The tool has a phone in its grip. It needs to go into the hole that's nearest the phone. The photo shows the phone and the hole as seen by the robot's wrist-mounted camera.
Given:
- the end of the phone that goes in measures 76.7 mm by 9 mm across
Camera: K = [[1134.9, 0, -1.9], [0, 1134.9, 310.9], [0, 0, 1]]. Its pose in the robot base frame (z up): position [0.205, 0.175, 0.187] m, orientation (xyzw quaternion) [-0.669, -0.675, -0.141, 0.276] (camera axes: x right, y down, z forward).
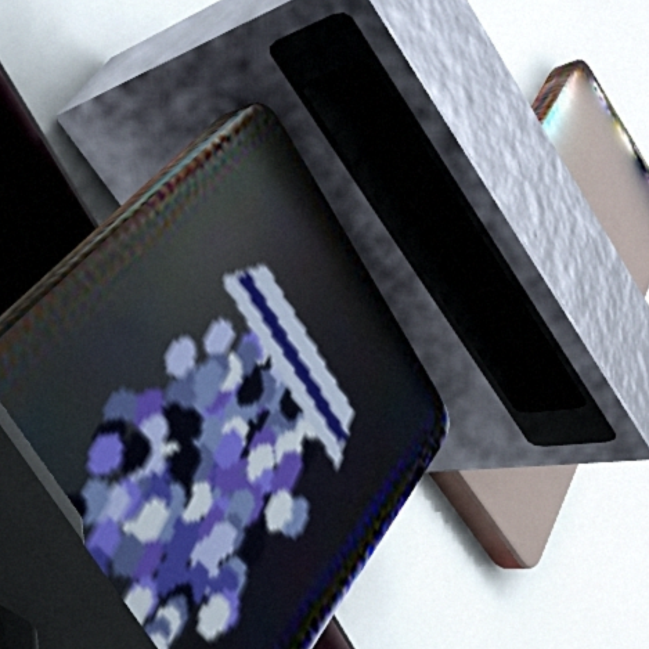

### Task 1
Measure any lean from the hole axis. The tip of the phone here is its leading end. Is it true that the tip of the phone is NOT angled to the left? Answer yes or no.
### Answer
yes

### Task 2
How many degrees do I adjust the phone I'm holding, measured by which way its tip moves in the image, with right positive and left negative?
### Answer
-5°

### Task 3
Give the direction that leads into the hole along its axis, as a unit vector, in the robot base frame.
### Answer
[-0.70, 0.71, 0.00]

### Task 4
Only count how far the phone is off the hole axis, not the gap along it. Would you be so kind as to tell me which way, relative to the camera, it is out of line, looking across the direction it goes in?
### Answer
Away from the camera

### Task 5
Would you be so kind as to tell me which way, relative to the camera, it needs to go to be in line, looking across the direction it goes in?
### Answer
Toward the camera

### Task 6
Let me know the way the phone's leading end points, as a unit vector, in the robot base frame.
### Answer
[-0.62, 0.79, 0.00]

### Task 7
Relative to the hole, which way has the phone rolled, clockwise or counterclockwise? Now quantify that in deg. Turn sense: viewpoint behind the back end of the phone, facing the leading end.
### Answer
1 degree counterclockwise

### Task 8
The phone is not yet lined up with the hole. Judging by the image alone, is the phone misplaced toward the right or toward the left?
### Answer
Toward the left

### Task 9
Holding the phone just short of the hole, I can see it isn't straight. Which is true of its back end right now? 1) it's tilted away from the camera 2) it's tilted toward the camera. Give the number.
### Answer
2

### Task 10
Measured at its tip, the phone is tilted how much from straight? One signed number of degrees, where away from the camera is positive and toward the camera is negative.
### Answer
+4°

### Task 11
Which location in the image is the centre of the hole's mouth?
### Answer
(448, 250)

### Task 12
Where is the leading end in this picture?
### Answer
(347, 267)

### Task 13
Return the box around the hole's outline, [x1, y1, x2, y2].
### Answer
[299, 56, 589, 413]

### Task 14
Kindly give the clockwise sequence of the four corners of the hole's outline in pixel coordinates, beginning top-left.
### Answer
(299, 84), (366, 56), (589, 406), (517, 413)

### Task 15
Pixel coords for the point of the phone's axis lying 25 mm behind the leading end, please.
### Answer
(285, 341)

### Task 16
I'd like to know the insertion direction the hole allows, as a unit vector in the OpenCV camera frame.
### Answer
[0.55, -0.65, 0.53]

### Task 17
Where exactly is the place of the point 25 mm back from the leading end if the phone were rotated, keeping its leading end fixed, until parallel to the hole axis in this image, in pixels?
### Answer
(293, 354)

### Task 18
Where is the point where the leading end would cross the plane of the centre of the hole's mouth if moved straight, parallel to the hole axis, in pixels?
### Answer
(361, 245)

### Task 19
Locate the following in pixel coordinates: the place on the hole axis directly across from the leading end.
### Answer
(435, 273)
